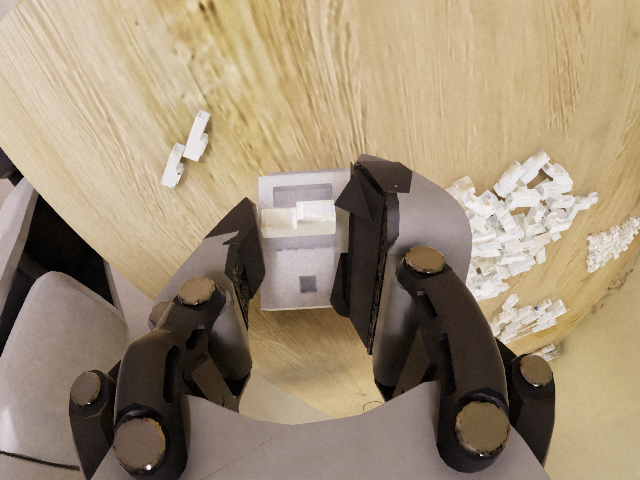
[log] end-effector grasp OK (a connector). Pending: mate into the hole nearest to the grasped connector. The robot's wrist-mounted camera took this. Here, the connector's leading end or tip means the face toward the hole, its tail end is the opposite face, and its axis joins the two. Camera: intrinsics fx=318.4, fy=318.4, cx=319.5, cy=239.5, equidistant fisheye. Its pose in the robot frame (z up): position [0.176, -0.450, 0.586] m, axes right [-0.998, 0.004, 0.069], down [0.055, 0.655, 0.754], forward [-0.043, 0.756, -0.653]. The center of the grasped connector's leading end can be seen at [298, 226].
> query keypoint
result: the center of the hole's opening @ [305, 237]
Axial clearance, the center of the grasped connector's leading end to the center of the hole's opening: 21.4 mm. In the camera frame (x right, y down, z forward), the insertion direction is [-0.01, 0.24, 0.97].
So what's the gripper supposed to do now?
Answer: Tilt the connector's tail end 16.9 deg toward the bottom of the picture, pivoting on its leading end. Move the connector 1.5 mm to the right and 1.1 mm toward the top of the picture. Then push it straight in.
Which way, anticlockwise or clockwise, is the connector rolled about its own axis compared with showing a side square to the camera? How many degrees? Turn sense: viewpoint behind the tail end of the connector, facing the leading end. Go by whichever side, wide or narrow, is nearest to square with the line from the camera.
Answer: Clockwise, 3.8 deg
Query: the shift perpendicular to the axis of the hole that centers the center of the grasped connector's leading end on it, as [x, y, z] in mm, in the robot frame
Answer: [-1.5, -0.5, -0.9]
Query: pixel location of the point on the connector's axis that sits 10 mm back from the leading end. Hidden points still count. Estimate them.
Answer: [297, 209]
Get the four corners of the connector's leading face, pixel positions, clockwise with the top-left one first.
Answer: [264, 218], [333, 214], [335, 234], [263, 238]
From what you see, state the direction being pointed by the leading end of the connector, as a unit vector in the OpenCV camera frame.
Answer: [0.01, 0.51, 0.86]
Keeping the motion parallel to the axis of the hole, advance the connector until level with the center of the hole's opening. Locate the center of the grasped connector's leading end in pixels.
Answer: [301, 240]
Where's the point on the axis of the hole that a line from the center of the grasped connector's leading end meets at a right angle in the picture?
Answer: [303, 223]
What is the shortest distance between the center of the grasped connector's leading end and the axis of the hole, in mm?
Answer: 1.8 mm
